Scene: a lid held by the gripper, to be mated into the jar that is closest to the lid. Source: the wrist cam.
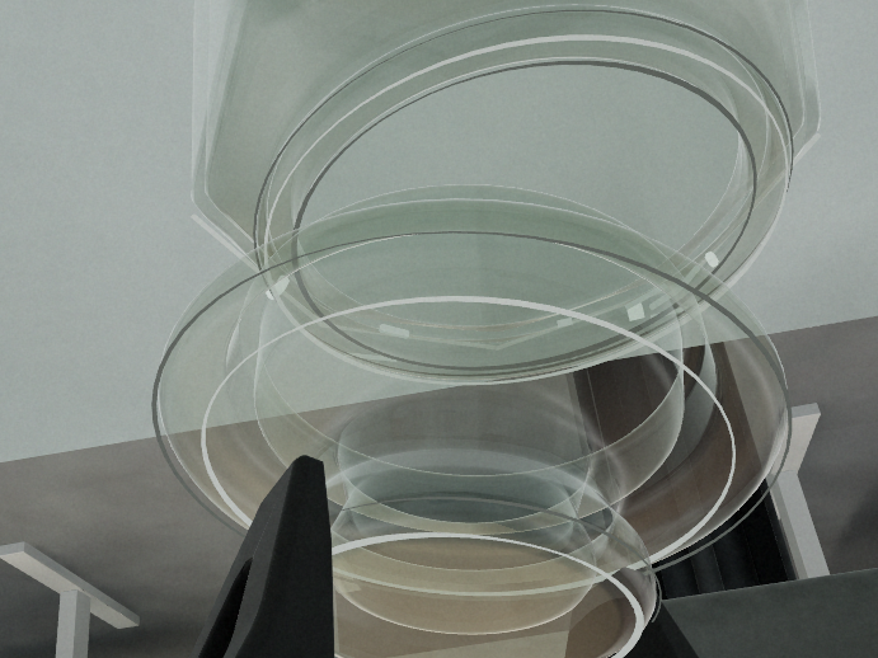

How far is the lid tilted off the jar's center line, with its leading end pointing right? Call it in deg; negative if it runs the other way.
+8
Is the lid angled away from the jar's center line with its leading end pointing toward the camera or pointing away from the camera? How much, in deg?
Away, 9°
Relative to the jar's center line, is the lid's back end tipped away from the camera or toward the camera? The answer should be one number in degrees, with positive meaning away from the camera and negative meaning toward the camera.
-9
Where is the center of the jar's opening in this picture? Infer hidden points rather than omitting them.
[521, 246]
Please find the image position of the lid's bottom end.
[467, 357]
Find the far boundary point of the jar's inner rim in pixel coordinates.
[535, 363]
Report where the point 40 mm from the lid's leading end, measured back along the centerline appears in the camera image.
[457, 569]
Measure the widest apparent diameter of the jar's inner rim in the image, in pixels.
467 px
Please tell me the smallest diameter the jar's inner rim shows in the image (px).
292 px
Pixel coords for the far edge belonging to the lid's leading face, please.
[490, 479]
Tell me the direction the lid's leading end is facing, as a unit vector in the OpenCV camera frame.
[0.08, -0.81, 0.58]
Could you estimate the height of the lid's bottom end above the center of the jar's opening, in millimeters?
22.3 mm
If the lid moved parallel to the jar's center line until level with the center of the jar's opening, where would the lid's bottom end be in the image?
[451, 253]
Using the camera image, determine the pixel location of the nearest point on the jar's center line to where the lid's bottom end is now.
[541, 349]
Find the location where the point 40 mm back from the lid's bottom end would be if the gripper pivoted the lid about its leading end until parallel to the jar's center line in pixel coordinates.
[502, 581]
